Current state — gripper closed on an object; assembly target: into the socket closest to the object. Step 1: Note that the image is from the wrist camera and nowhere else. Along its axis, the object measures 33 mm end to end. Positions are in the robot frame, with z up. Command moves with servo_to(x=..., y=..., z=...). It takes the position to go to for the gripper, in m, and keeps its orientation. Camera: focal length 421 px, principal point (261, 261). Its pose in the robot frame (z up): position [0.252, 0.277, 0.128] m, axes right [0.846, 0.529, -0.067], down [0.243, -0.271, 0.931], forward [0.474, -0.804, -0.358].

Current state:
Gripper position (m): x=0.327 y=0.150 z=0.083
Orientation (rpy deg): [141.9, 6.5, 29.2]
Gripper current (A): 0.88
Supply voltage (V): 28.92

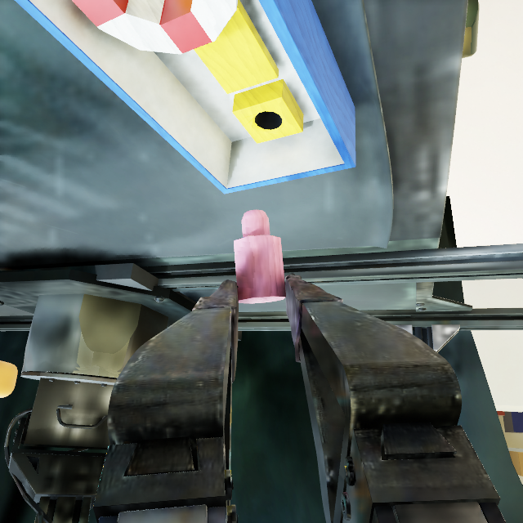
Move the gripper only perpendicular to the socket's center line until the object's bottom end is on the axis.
servo_to(x=0.329, y=0.152, z=0.083)
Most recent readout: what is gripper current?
0.88 A
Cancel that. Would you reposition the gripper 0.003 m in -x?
servo_to(x=0.324, y=0.150, z=0.083)
